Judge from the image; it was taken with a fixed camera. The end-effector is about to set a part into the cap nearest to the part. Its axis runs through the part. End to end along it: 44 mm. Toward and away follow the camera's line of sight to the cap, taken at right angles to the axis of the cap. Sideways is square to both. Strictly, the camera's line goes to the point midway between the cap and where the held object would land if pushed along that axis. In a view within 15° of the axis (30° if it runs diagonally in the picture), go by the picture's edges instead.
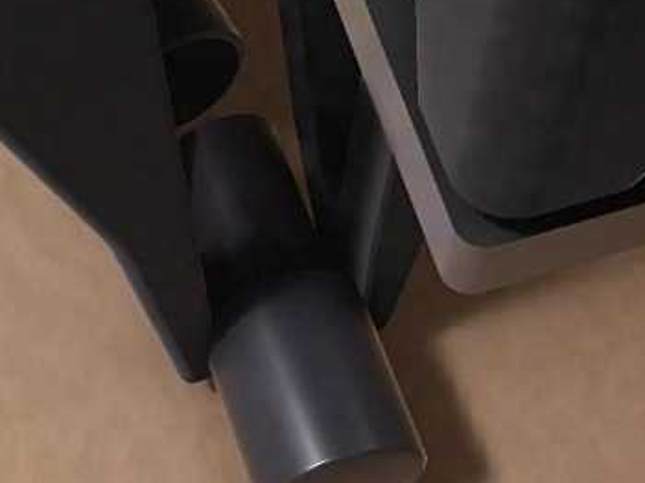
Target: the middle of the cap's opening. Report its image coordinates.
(179, 88)
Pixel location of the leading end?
(218, 153)
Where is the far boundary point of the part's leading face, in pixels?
(234, 181)
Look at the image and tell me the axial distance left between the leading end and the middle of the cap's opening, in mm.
10.3 mm
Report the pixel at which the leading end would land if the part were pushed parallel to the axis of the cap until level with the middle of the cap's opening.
(177, 86)
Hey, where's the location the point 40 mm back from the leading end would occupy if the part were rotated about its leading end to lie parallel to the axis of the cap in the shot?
(393, 443)
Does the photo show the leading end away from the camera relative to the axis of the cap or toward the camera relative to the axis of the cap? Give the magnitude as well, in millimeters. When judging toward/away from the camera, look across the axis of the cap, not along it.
toward, 0.4 mm
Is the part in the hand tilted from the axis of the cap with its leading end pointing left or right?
right
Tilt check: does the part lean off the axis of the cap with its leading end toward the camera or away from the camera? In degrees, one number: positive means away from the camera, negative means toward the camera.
5
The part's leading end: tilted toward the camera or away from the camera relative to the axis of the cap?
away
